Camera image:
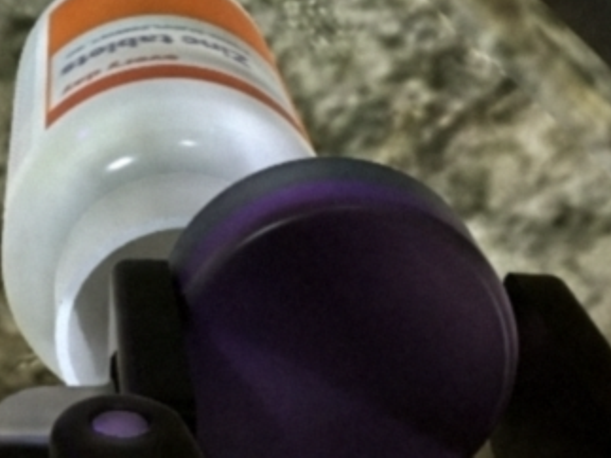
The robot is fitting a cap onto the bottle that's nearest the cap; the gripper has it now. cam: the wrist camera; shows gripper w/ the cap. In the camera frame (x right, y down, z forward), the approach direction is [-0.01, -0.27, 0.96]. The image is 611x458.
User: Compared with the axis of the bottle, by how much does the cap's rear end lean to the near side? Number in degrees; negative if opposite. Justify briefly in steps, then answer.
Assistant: If it were straight, the cap would be seen about 30° from end-on
It's seen about 29° from end-on
Its rear end leans 30 - 29 = 1° to the near side, so its leading end points to the far side
Answer: 1

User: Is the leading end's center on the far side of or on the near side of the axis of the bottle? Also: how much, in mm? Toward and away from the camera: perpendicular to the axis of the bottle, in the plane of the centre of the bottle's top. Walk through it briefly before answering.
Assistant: Leading end at (321, 310), bottle at (185, 336)
Gap along the axis ≈ 13.7 mm
Pushed straight on, it lands at (302, 259)
Its miss has a component of 47.6 px to the near side
Scale that way ≈ 6.99 px/mm
Offset = 47.6 / 6.99 = 6.8 mm
Answer: 6.8 mm to the near side
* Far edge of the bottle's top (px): (216, 448)
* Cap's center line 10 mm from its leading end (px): (336, 351)
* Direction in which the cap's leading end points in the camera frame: [0.00, -0.26, 0.97]
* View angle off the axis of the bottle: 29 deg
